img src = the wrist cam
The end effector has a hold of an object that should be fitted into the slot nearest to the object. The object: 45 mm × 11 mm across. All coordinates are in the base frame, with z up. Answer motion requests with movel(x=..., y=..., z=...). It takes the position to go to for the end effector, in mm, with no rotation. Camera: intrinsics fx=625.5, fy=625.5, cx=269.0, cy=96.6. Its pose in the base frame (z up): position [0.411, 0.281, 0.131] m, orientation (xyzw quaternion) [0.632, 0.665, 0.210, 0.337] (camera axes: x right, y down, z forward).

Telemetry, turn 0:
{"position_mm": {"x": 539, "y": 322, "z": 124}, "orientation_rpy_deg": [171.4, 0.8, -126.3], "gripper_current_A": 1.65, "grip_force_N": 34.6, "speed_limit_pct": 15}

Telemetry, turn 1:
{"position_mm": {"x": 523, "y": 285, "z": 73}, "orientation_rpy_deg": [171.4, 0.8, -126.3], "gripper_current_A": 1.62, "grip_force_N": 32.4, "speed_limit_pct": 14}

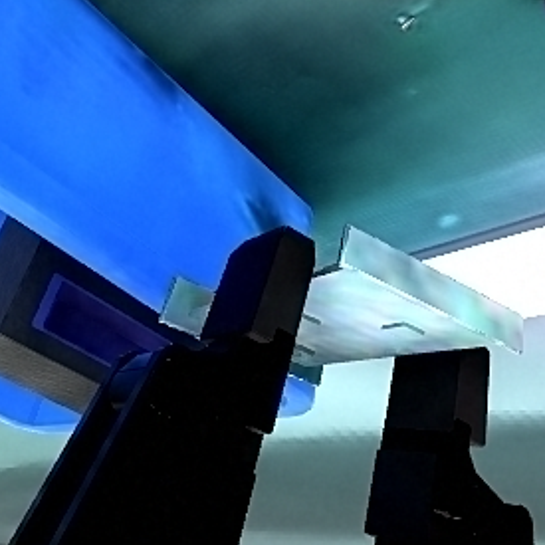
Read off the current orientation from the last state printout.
[171.4, 0.8, -126.3]

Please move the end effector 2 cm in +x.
movel(x=543, y=285, z=73)

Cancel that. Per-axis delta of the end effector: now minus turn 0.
{"x": -16, "y": -37, "z": -51}
